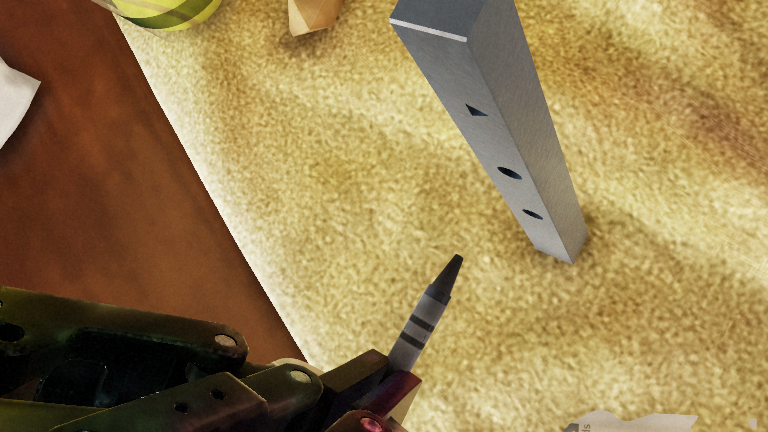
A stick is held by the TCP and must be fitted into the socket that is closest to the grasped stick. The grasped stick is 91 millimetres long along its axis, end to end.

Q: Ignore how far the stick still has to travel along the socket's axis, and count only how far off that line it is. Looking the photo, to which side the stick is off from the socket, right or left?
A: Left
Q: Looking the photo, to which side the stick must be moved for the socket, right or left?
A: Right
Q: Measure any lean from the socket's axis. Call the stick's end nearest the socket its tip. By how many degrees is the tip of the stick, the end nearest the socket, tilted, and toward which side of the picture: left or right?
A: 3° to the right
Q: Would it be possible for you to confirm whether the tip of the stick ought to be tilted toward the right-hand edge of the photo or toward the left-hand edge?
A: It ought to be tilted toward the left-hand edge.
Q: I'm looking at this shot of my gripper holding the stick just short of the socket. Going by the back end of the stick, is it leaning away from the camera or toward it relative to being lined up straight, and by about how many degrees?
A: Away from the camera, 3°
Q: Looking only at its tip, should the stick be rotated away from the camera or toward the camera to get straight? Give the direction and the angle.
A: Away from the camera, 3°
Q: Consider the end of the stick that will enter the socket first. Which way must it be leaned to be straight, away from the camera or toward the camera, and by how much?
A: Away from the camera, 3°
